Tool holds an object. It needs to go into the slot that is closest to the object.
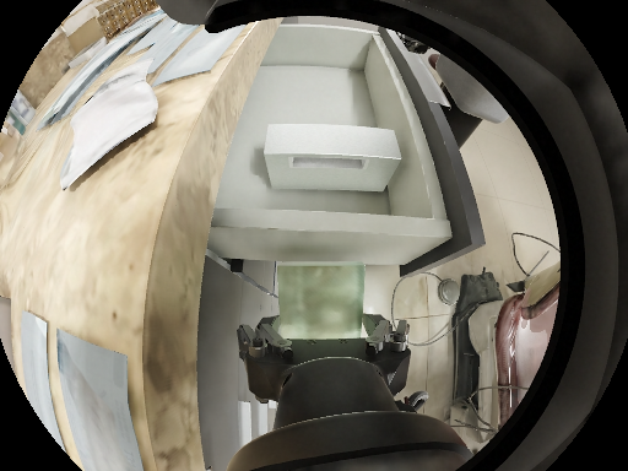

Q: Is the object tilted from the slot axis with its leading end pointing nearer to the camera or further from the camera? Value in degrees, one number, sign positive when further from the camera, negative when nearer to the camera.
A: -26
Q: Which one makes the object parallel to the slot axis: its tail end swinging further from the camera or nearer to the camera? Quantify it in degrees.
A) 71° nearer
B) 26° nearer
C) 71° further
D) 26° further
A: B
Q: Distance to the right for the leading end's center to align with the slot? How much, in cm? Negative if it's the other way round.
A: 1.10
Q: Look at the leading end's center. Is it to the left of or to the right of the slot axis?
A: left
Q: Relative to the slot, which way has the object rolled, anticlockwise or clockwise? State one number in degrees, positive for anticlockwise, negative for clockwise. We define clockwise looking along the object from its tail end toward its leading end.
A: 3
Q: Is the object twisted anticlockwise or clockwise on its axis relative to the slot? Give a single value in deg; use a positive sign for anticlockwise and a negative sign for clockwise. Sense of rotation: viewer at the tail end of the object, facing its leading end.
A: 3
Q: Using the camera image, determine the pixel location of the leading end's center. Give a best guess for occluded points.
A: x=321, y=263
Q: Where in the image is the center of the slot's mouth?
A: x=329, y=162
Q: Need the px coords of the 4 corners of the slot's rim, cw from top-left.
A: x=292, y=157, x=366, y=159, x=362, y=169, x=293, y=167
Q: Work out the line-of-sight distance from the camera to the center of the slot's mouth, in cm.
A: 26.1 cm
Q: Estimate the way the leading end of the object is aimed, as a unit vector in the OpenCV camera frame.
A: [-0.01, -0.99, -0.11]
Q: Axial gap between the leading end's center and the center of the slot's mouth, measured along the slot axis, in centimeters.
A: 11.40 cm
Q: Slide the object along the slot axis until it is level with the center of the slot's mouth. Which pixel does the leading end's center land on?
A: x=319, y=163
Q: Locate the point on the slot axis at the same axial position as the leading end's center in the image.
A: x=333, y=263
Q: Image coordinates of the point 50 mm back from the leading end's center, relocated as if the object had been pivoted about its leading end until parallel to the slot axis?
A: x=321, y=318
